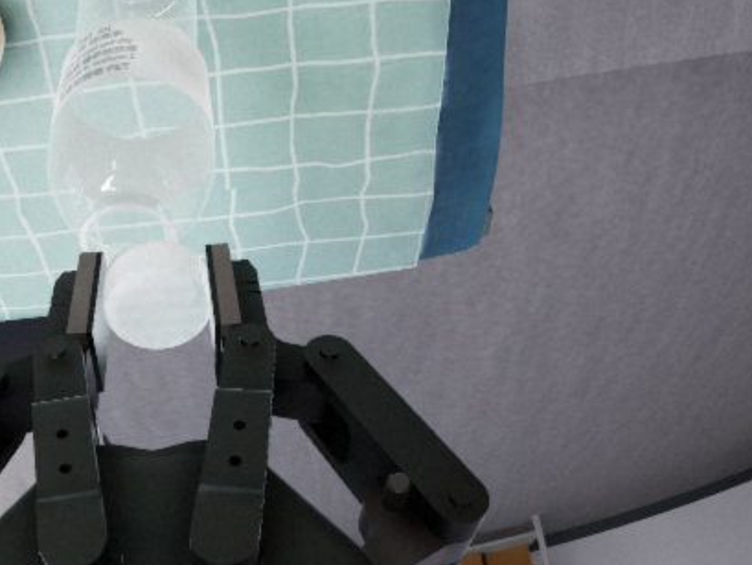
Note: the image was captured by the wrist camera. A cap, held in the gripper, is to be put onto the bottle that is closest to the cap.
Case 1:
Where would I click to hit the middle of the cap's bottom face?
(156, 281)

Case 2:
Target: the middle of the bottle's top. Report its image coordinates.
(126, 272)

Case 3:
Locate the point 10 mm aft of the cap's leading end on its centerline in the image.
(157, 303)

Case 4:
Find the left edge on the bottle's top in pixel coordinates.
(83, 271)

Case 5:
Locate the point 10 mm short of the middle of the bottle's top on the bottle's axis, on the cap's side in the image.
(125, 298)

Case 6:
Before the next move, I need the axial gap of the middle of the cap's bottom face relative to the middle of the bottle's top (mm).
4.8 mm

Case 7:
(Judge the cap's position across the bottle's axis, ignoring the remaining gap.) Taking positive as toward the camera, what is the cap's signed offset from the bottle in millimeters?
+2.0 mm

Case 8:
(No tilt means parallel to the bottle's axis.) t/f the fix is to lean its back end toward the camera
false
